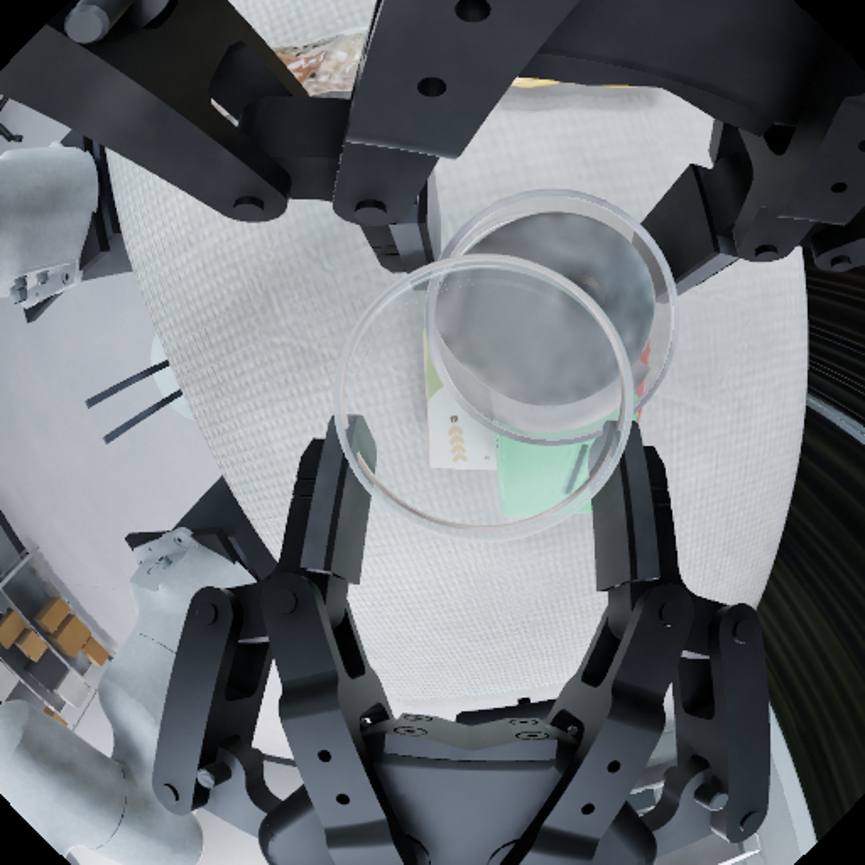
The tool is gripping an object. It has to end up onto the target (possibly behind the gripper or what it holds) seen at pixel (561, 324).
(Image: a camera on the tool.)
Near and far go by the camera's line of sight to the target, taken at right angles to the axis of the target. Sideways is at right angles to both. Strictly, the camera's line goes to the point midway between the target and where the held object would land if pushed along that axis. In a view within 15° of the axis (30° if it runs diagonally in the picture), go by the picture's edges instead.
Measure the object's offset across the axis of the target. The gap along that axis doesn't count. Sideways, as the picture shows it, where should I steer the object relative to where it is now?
Further right
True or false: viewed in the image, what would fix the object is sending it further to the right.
True
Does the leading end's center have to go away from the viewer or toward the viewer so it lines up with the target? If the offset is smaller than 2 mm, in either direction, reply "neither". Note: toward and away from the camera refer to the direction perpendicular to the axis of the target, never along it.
Toward
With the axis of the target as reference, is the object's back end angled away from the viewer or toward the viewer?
Toward
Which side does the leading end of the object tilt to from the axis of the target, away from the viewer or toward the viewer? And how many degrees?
3 degrees away
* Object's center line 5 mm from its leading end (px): (485, 414)
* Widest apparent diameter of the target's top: 262 px
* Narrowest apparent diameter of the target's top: 256 px
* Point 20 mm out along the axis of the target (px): (589, 345)
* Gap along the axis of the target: 5.0 mm
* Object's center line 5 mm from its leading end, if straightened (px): (485, 415)
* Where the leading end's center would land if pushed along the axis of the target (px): (483, 398)
